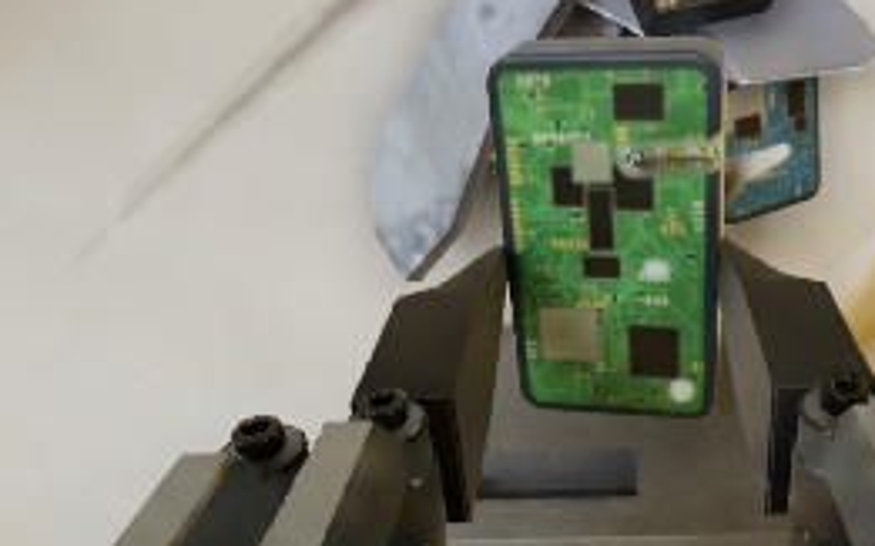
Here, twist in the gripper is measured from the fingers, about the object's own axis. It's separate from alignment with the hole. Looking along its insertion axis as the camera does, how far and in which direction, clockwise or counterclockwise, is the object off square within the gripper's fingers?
It's 10.0° clockwise off square in the fingers.
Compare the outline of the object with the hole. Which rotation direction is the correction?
Counterclockwise
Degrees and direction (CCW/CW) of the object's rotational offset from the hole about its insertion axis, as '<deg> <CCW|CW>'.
9.1 CW
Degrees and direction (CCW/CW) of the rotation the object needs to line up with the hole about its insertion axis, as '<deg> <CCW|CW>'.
9.1 CCW
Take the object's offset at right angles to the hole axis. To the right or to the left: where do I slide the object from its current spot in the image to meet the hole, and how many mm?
To the left, 18 mm
